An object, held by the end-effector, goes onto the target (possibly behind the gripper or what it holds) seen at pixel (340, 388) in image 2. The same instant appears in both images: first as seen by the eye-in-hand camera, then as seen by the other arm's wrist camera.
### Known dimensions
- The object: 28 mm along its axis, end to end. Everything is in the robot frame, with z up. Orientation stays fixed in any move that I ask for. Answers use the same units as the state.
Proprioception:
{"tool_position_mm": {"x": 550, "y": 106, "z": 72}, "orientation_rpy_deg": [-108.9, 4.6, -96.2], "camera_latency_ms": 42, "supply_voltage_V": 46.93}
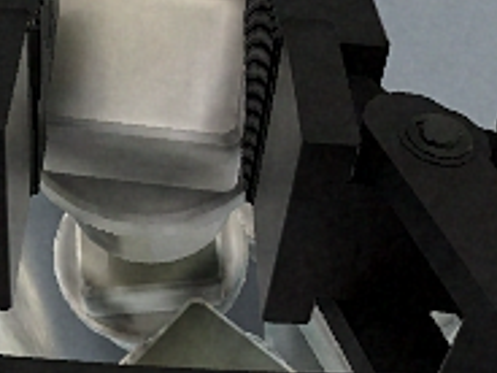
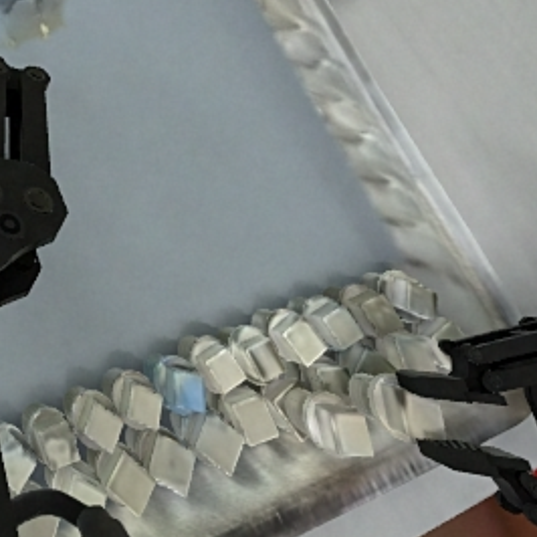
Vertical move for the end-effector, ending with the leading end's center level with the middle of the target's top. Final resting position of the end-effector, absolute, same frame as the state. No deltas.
{"x": 550, "y": 106, "z": 60}
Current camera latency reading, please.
42 ms
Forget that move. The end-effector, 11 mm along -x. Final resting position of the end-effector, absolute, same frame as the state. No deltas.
{"x": 539, "y": 106, "z": 72}
